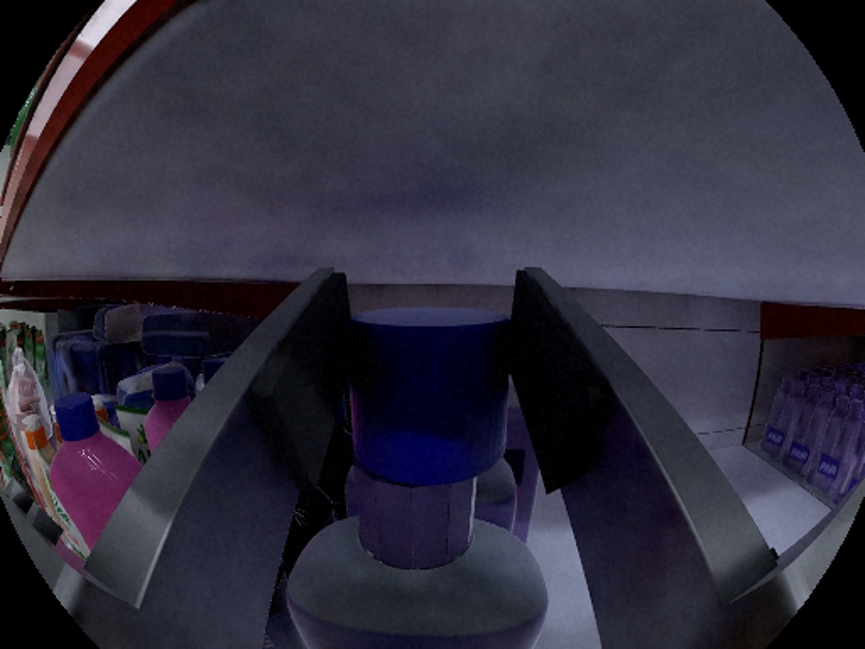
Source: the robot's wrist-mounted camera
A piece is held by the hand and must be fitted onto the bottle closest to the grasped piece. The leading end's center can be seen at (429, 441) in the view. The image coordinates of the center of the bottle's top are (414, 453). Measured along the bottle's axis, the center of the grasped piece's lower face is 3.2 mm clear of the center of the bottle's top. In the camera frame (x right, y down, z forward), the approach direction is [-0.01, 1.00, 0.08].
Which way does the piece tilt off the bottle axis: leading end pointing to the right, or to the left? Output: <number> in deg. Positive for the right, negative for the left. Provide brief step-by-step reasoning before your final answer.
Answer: Leading end at (429, 441)
30 mm back along its center line: (429, 327)
If it were straight, that would be at (430, 326)
The difference has a component of 2.0 px to the left
At about 4.21 px/mm, that's 2.0 / 4.21 = 0.5 mm
Its tail end leans asin(0.5 / 30) = 1° that way, so its leading end points to the right
=> 1
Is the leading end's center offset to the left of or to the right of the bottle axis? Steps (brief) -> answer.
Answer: Leading end at (429, 441), bottle at (414, 453)
Gap along the axis ≈ 3.2 mm
Pushed straight on, it lands at (429, 451)
Its miss has a component of 14.7 px to the right
Scale that way ≈ 3.82 px/mm
Offset = 14.7 / 3.82 = 3.8 mm
=> right
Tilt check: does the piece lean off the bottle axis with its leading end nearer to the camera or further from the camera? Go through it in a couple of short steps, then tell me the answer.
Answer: If it were straight, the piece would be seen about 64° from end-on
It's seen about 61° from end-on
Its tail end leans 64 - 61 = 3° nearer to the camera, so its leading end points further from the camera
=> further
